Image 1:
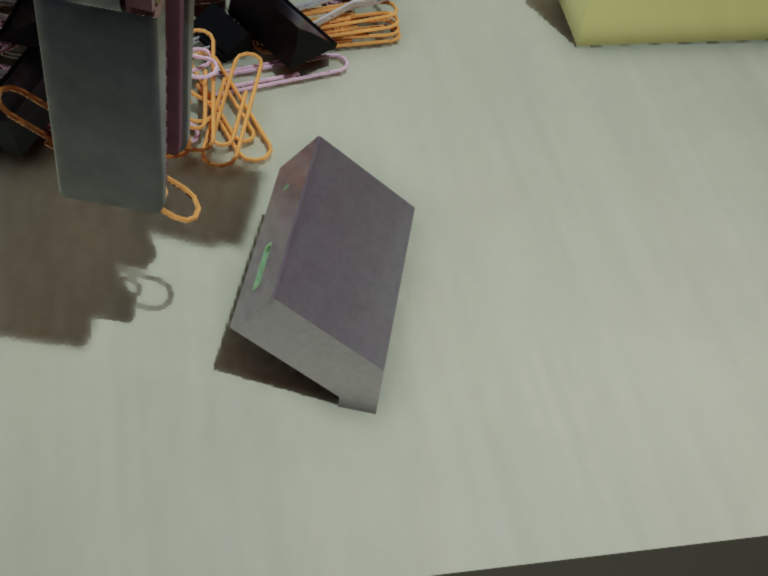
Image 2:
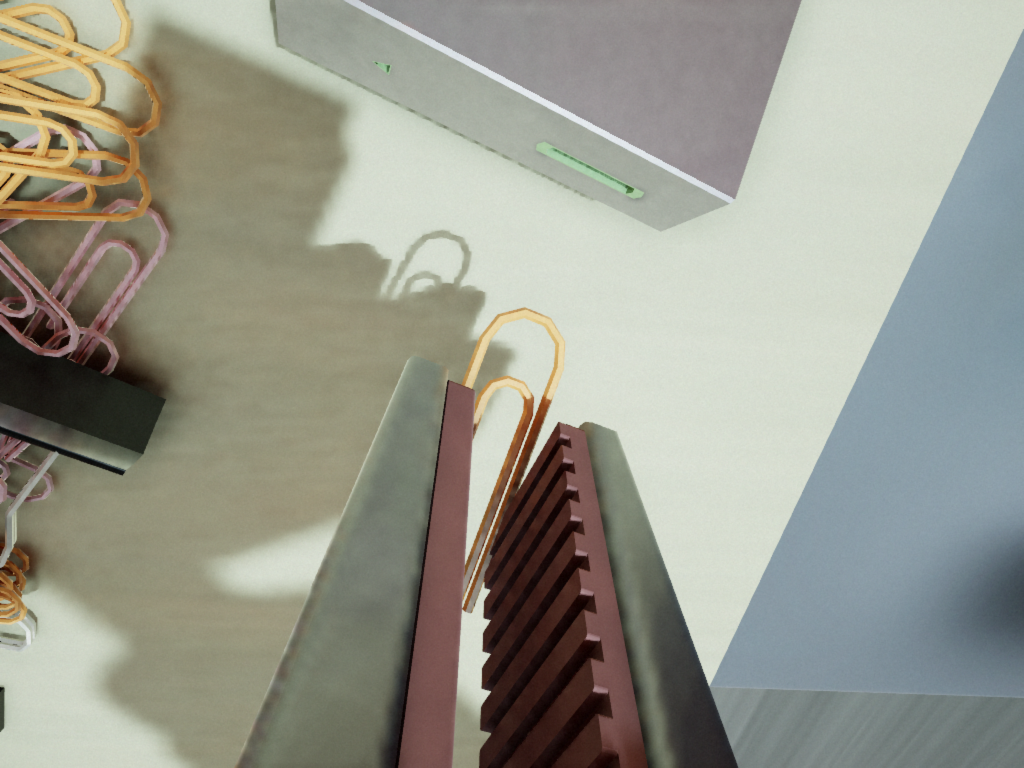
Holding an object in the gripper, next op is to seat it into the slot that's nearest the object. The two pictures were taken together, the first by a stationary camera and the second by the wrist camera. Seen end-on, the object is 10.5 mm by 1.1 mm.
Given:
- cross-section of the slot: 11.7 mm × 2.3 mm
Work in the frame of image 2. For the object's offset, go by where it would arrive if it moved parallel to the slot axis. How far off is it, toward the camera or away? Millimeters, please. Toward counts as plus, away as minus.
+2 mm
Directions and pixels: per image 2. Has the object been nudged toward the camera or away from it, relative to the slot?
Toward it
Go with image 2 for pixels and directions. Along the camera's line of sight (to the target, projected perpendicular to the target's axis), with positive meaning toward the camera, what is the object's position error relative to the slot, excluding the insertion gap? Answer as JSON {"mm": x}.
{"mm": 2}
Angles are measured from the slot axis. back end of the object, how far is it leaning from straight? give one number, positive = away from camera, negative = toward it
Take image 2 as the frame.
+5°
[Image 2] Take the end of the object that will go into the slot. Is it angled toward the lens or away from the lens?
Toward the lens
